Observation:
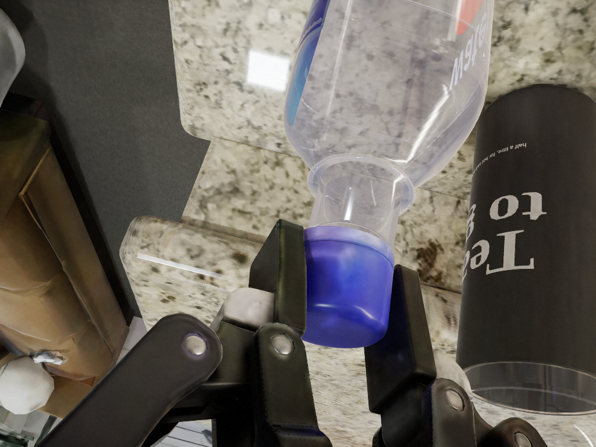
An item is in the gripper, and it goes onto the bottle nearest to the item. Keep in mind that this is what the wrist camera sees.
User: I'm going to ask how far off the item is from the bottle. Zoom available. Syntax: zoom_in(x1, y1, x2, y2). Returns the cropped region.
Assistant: zoom_in(290, 190, 450, 350)
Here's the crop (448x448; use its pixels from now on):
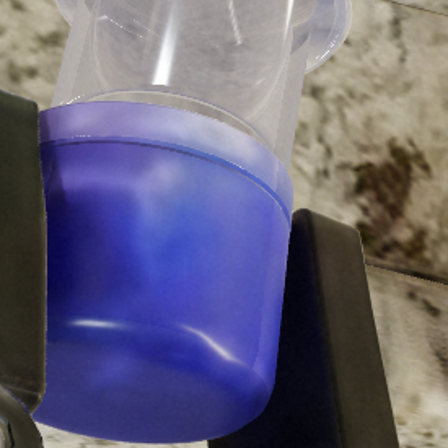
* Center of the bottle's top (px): x=166, y=151
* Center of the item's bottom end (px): x=141, y=178
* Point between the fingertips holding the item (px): x=119, y=209
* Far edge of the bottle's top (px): x=153, y=207
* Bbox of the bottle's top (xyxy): [45, 83, 288, 212]
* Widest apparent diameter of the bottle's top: 247 px
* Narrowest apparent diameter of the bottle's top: 122 px
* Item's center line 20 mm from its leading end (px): x=116, y=362
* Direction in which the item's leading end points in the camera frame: [0.16, -0.85, 0.51]
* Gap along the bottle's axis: 3.9 mm
